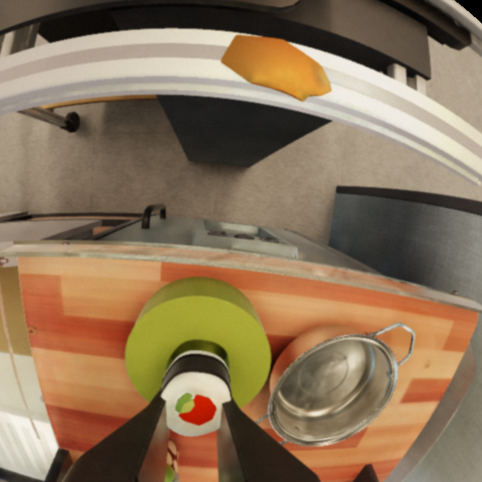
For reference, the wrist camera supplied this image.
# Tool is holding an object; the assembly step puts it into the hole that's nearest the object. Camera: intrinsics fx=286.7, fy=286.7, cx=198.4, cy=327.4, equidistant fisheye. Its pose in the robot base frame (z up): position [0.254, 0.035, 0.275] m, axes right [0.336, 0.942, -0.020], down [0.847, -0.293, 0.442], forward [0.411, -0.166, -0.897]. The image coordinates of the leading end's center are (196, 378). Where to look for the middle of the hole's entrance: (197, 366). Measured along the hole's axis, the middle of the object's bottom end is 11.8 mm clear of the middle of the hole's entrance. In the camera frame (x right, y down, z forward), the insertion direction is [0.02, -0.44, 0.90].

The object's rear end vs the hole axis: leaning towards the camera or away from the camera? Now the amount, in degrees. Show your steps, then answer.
If it were straight, the object would be seen about 37° from end-on
It's seen about 25° from end-on
Its rear end leans 37 - 25 = 12° towards the camera, so its leading end points away from the camera
Answer: Towards, 12 degrees

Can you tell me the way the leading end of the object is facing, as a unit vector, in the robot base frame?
[0.19, -0.06, -0.98]

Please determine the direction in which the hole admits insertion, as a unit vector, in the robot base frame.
[0.00, 0.00, -1.00]

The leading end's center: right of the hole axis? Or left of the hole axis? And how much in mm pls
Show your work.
Leading end at (196, 378), hole at (197, 366)
Gap along the axis ≈ 11.8 mm
Pushed straight in, it lands at (196, 366)
Its miss has a component of 0.8 px left
Scale that way ≈ 1.8 px/mm
Offset = 0.8 / 1.8 = 0.4 mm
Answer: Left, 0.4 mm

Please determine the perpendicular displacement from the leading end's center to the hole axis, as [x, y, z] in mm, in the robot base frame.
[0.3, 0.3, 0.0]

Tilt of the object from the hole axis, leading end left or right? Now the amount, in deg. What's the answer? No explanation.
Right, 1 degree

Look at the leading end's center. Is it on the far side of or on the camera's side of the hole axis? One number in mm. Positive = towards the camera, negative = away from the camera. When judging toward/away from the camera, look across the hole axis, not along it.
0.2
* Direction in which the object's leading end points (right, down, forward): [0.02, -0.26, 0.97]
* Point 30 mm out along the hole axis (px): (196, 402)
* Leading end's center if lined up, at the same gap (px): (197, 379)
